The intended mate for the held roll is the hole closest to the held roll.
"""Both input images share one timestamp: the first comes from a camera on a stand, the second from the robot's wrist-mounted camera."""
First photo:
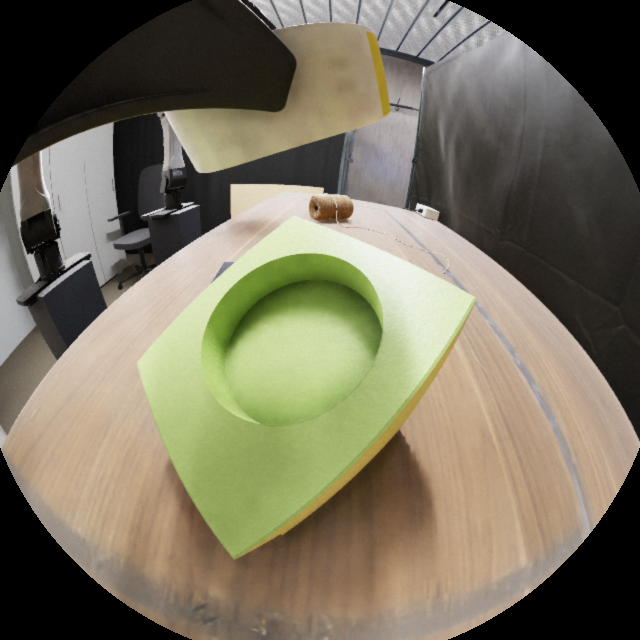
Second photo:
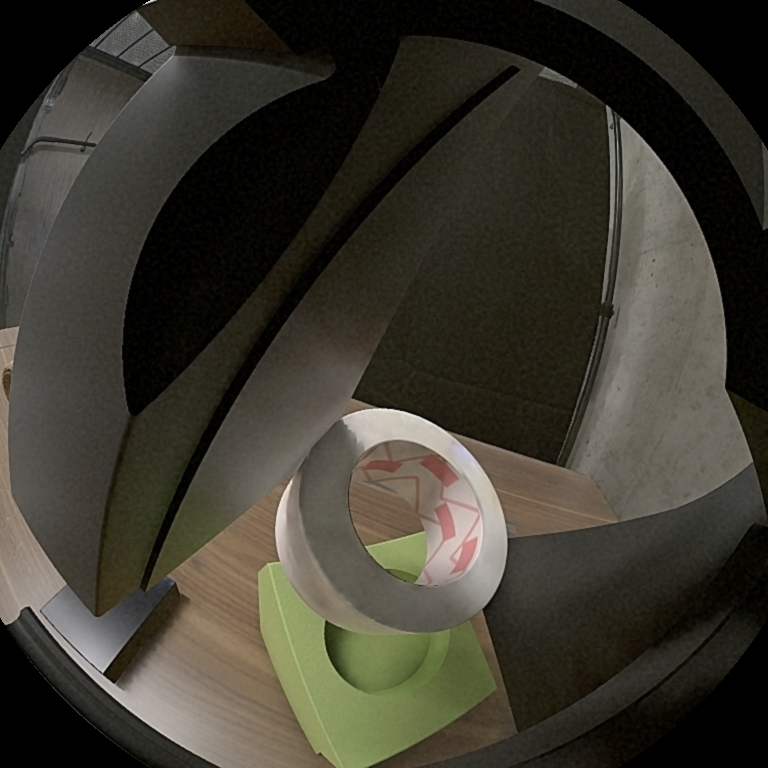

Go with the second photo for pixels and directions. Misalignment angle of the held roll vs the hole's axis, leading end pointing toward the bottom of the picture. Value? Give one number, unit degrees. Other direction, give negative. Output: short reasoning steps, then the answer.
Leading end at (375, 536)
20 mm back along its center line: (407, 517)
If it were straight, that would be at (406, 517)
The difference has a component of 0.2 px toward the top of the picture
At about 3.33 px/mm, that's 0.2 / 3.33 = 0.1 mm
Its tail end leans asin(0.1 / 20) = 0° that way
=> 0
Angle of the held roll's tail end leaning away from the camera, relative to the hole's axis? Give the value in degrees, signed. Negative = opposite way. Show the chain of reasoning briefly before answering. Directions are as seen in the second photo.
Leading end at (375, 536)
20 mm back along its center line: (407, 517)
If it were straight, that would be at (406, 517)
The difference has a component of 0.8 px further from the camera
At about 2.88 px/mm, that's 0.8 / 2.88 = 0.3 mm
Its tail end leans asin(0.3 / 20) = 1° that way, so its leading end points nearer to the camera
=> 1
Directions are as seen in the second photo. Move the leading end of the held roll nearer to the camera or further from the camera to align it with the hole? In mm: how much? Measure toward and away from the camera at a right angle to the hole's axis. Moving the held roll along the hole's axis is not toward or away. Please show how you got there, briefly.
The second photo: leading end at (375, 536), hole at (393, 632)
The first photo: leading end at (288, 126), hole at (280, 323)
Let g be the gap along the axis, d the offset away from the second photo's camera, and s the offset downward in the second photo
s ≈ -40.2 mm
In the second photo it looks -5.6 mm out along the axis: 0.49 g + 0.84 d + 0.22 s = -5.6
In the first photo it looks 52.2 mm out along the axis: 0.64 g - 0.77 d - 0.05 s = 52.2
Solving: g = 48.8 mm, d = -24.6 mm
=> 24.6 mm further
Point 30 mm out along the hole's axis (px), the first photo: (235, 260)
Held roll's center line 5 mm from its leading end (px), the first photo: (284, 114)
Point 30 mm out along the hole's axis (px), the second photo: (430, 630)
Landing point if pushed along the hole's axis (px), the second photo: (327, 562)
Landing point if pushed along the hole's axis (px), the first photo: (324, 232)
